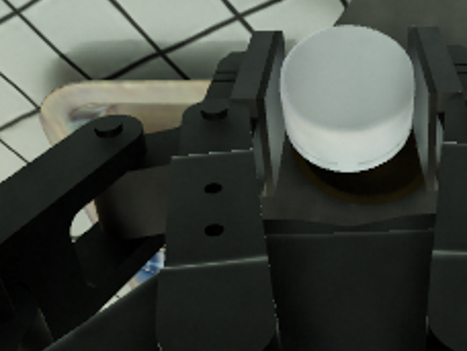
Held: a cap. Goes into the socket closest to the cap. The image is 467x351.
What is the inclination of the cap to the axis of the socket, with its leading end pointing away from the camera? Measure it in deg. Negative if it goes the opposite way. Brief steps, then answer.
If it were straight, the cap would be seen about 39° from end-on
It's seen about 33° from end-on
Its rear end leans 39 - 33 = 6° towards the camera, so its leading end points away from the camera
Final answer: 6
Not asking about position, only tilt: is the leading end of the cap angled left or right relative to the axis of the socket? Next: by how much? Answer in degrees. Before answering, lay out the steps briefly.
Leading end at [348, 116]
10 mm back along its center line: [347, 92]
If it were straight, that would be at [351, 88]
The difference has a component of 3.6 px left
At about 4.38 px/mm, that's 3.6 / 4.38 = 0.8 mm
Its rear end leans asin(0.8 / 10) = 5° that way, so its leading end points right
Final answer: right, 5°
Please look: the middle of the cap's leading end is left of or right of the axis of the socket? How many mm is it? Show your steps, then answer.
Leading end at [348, 116], socket at [364, 142]
Gap along the axis ≈ 13.0 mm
Pushed straight in, it lands at [344, 148]
Its miss has a component of 18.9 px left
Scale that way ≈ 3.92 px/mm
Offset = 18.9 / 3.92 = 4.8 mm
Final answer: left, 4.8 mm
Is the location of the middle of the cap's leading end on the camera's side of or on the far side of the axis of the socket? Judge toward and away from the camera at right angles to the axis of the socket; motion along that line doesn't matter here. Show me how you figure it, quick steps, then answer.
Leading end at [348, 116], socket at [364, 142]
Gap along the axis ≈ 13.0 mm
Pushed straight in, it lands at [344, 148]
Its miss has a component of 8.7 px towards the camera
Scale that way ≈ 3.11 px/mm
Offset = 8.7 / 3.11 = 2.8 mm
Final answer: camera's side
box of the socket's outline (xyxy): [300, 94, 427, 195]
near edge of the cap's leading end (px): [341, 172]
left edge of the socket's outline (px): [301, 133]
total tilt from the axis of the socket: 8°
